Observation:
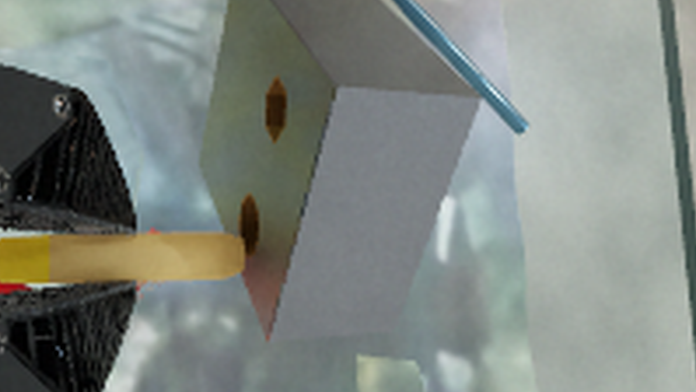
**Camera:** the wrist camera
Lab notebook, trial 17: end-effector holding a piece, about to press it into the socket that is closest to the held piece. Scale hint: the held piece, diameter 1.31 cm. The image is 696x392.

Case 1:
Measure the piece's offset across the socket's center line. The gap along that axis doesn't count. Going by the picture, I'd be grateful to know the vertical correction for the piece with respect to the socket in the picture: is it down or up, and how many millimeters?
Up, 8.4 mm
